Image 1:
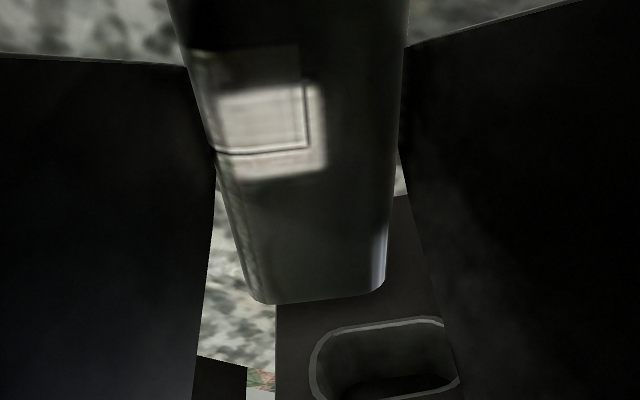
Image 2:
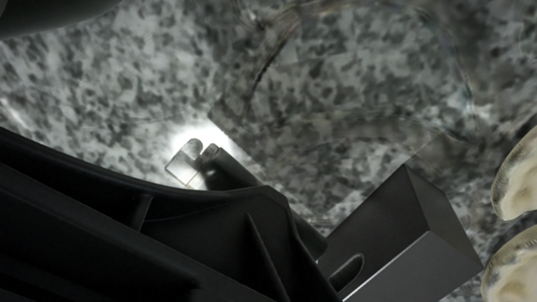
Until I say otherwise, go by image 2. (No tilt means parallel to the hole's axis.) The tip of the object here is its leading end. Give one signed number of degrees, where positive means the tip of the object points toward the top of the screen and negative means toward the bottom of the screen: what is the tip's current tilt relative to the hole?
-6
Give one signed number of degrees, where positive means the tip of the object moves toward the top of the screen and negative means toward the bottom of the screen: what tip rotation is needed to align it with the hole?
6
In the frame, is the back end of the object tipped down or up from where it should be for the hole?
up
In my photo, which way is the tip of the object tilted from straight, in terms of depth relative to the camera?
Away from the camera
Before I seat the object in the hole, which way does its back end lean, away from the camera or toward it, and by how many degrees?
Toward the camera, by 5 degrees.
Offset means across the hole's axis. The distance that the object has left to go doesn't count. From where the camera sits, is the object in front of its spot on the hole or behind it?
behind
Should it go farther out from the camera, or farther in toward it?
Farther in toward the camera, 15 mm.
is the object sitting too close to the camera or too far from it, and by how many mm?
too far from the camera, 15 mm
